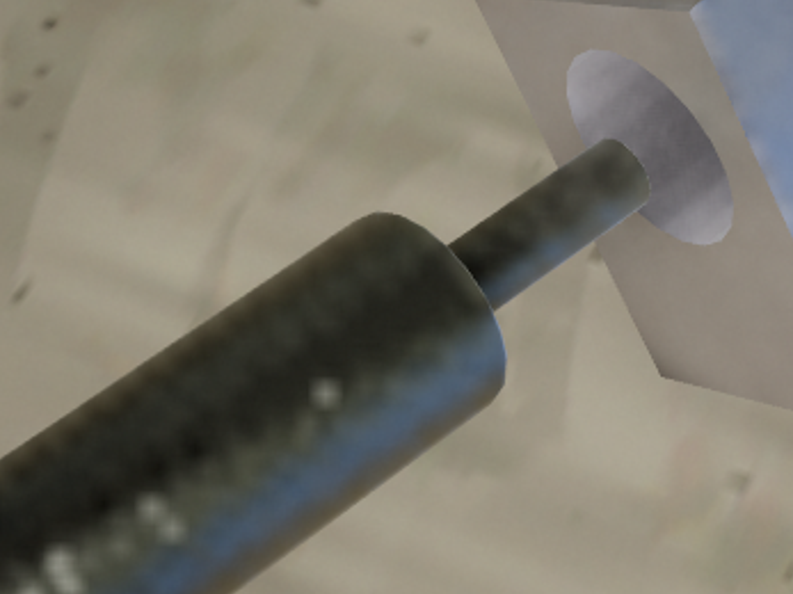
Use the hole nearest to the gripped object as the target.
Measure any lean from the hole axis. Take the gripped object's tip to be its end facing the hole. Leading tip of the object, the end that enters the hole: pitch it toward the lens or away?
Toward the lens
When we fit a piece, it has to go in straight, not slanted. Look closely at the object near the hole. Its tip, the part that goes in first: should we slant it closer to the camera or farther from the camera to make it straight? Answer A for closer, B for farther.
A
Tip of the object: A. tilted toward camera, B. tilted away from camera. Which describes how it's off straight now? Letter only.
B
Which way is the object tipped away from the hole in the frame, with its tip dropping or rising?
dropping
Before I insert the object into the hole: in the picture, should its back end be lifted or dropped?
Dropped
